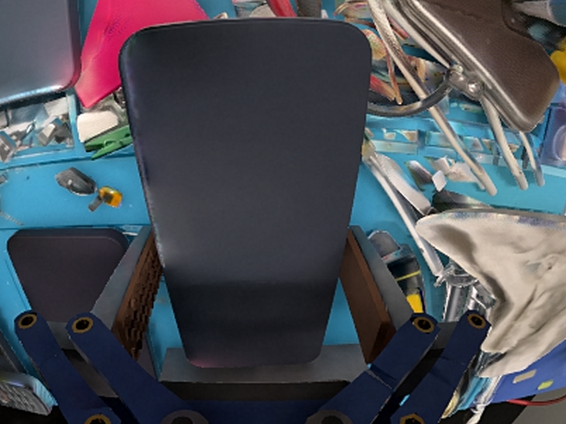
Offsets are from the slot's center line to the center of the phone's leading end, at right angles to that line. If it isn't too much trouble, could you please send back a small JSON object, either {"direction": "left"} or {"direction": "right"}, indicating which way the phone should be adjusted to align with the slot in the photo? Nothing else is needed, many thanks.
{"direction": "right"}

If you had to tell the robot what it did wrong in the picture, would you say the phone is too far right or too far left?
I'd say it's too far left.

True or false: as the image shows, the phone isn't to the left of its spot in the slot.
False

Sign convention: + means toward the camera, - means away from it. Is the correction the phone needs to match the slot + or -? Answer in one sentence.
The correction is +.

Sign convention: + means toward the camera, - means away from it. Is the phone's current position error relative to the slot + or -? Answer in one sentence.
The error is -.

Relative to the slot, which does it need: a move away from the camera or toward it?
toward

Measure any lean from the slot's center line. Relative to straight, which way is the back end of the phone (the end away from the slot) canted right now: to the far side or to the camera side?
Camera side
